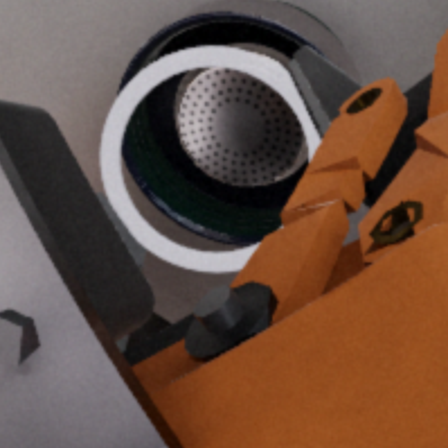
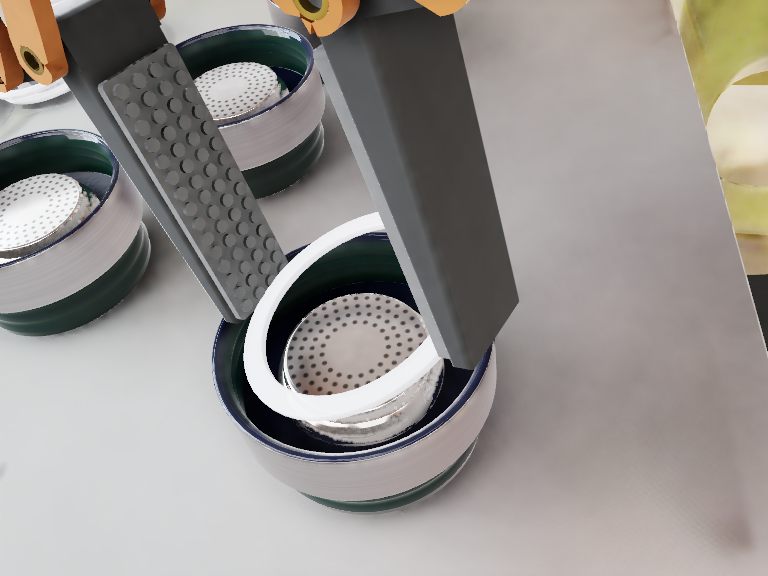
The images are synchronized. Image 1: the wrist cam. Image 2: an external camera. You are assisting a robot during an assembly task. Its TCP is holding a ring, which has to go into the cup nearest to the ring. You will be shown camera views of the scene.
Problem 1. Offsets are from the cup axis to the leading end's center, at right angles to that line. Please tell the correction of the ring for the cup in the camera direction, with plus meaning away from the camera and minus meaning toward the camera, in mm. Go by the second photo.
+1.8 mm
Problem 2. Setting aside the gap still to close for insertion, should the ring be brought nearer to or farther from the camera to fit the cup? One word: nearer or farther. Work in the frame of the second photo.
farther
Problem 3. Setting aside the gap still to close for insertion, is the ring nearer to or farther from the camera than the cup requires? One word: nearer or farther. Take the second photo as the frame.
nearer
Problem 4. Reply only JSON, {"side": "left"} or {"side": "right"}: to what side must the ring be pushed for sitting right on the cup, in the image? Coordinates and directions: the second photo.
{"side": "left"}
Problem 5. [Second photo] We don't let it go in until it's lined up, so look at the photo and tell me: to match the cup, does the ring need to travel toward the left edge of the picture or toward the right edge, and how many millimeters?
Toward the left edge, 3.0 mm
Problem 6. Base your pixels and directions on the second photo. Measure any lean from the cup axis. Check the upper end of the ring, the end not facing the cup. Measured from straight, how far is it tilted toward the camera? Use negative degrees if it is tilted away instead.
-7.1°
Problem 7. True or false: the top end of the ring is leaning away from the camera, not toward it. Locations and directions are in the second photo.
True
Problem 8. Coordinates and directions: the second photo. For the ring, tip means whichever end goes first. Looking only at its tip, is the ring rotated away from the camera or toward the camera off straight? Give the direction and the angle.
Toward the camera, 7.1°
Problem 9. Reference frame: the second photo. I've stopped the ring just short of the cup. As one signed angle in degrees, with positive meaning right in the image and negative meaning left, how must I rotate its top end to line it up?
17.0°
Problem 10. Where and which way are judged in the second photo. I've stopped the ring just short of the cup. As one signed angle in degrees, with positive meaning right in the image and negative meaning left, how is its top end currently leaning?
-17.0°
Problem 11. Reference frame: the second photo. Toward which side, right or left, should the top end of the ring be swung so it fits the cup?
right
